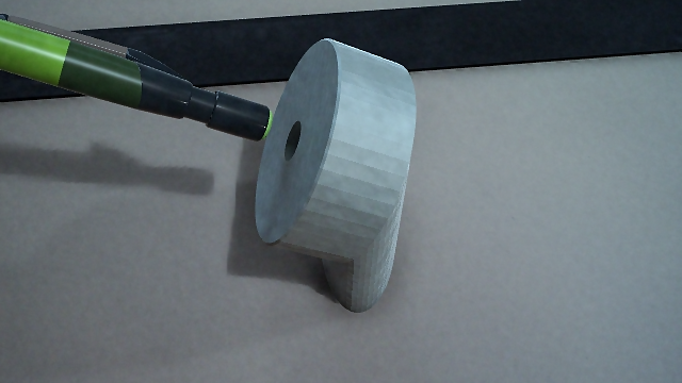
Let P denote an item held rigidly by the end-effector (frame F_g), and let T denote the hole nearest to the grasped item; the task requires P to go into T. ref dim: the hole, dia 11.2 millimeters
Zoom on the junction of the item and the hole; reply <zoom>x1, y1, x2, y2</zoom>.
<zoom>140, 30, 370, 260</zoom>
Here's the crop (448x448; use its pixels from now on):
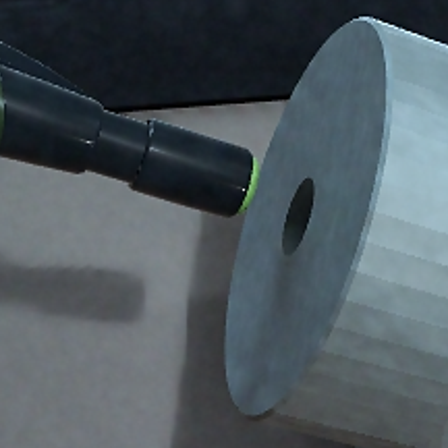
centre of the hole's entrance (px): [297, 216]
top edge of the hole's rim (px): [309, 177]
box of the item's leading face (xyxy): [241, 159, 263, 217]
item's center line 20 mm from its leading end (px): [108, 144]
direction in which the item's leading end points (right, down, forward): [0.90, 0.25, 0.36]
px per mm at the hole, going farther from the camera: 2.1
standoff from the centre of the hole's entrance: 0.69 cm
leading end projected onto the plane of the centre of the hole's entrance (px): [299, 202]
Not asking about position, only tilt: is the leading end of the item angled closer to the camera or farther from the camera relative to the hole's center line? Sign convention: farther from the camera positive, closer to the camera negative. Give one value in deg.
+0.3
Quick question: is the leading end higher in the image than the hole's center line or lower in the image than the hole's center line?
higher
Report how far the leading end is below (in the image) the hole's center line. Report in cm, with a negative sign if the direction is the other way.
-0.19
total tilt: 0.3°
